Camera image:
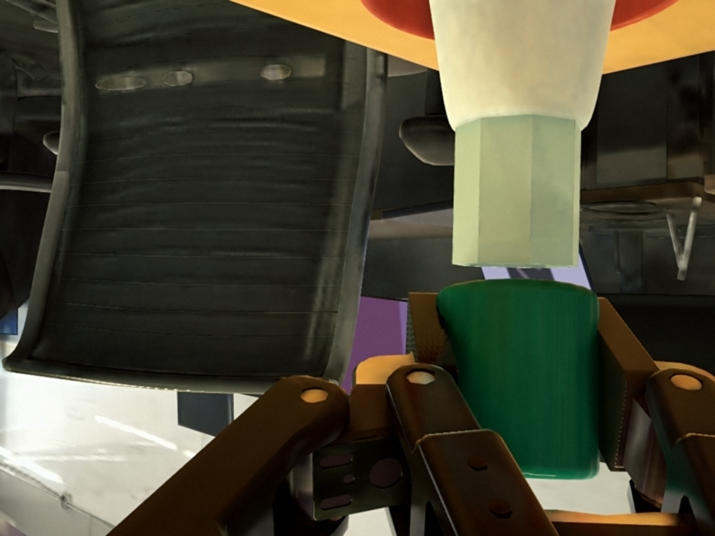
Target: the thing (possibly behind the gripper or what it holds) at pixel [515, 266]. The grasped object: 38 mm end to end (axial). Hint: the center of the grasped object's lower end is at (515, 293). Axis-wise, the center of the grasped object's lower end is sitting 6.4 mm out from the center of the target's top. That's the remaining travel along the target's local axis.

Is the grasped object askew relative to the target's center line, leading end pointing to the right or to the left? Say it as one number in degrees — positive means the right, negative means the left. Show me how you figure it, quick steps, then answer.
Leading end at (515, 293)
30 mm back along its center line: (515, 433)
If it were straight, that would be at (513, 431)
The difference has a component of 2.0 px to the right
At about 4.79 px/mm, that's 2.0 / 4.79 = 0.4 mm
Its back end leans asin(0.4 / 30) = 1° that way, so its leading end points to the left
Answer: -1
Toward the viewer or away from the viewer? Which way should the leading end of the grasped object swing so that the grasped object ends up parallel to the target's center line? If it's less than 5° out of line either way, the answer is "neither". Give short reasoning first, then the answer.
If it were straight, the grasped object would be seen about 90° from end-on
It's seen about 79° from end-on
Its back end leans 90 - 79 = 11° toward the viewer, so its leading end points away from the viewer
Answer: toward
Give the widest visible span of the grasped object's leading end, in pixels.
162
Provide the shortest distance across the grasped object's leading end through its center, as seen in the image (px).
31
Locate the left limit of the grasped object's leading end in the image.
(436, 292)
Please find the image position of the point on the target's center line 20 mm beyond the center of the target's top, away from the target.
(513, 351)
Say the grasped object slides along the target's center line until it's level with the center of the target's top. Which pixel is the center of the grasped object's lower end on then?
(515, 264)
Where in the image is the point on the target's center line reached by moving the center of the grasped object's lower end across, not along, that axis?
(514, 293)
